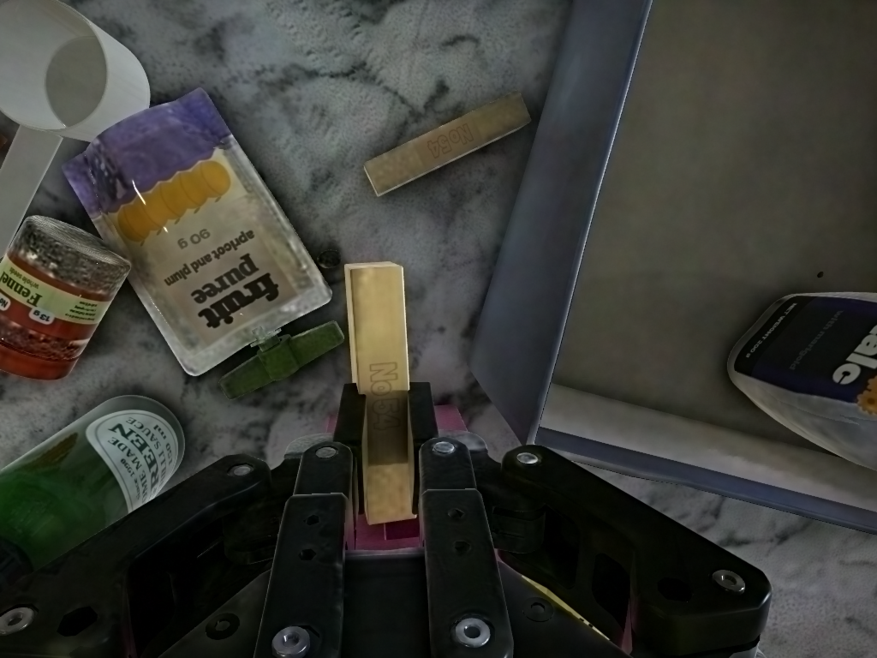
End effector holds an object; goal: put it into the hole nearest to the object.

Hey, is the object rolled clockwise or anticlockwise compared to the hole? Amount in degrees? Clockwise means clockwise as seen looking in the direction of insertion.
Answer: Anticlockwise, 6°
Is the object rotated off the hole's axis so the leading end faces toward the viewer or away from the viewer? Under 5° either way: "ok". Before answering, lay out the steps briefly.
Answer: If it were straight, the object would be seen about 65° from end-on
It's seen about 65° from end-on
Its back end leans 65 - 65 = 0°
Final answer: ok
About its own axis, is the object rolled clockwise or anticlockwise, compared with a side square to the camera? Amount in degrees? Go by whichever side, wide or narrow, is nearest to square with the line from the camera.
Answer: Anticlockwise, 6°
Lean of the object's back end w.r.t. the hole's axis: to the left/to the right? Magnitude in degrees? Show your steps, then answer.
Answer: Leading end at (387, 503)
50 mm back along its center line: (377, 349)
If it were straight, that would be at (375, 349)
The difference has a component of 1.9 px to the right
At about 3.33 px/mm, that's 1.9 / 3.33 = 0.6 mm
Its back end leans asin(0.6 / 50) = 1° that way, so its leading end points to the left
Final answer: Right, 1°
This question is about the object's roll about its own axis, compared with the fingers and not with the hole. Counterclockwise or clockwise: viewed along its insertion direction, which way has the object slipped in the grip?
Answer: It has slipped counterclockwise in the grip.
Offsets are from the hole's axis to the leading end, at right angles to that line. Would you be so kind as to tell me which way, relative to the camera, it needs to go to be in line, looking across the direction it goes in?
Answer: Away from the camera
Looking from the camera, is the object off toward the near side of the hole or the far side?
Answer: Near side
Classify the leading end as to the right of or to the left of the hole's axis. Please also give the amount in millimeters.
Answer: Left, 8.1 mm
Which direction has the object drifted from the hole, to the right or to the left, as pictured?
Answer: It has drifted to the left.
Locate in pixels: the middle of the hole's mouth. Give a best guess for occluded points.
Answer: (413, 514)
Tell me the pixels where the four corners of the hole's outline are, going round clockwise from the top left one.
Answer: (382, 497), (437, 492), (447, 533), (384, 540)
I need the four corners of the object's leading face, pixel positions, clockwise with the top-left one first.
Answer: (360, 490), (403, 484), (417, 518), (368, 525)
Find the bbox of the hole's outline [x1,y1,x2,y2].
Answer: [382, 492, 447, 540]
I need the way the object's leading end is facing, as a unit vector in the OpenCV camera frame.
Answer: [0.04, 0.98, 0.17]
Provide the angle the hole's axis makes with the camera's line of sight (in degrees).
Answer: 64°
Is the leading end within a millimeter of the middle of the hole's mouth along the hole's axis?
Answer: No
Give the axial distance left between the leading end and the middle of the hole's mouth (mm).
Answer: 5.6 mm
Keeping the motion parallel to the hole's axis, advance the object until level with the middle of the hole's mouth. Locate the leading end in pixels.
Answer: (388, 520)
